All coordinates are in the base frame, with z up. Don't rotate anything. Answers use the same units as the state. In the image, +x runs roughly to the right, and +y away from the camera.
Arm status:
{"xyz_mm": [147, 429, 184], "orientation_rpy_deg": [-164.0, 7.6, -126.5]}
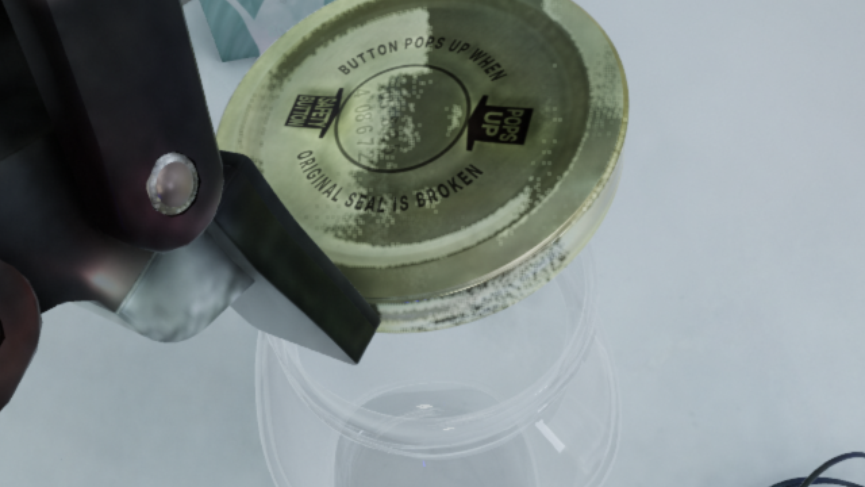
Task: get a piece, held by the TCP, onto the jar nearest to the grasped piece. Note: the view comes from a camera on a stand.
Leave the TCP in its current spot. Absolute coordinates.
[147, 429, 184]
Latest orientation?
[-164.0, 7.6, -126.5]
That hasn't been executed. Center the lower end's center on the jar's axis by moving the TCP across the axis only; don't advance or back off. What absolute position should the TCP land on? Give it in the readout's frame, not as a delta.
[146, 416, 184]
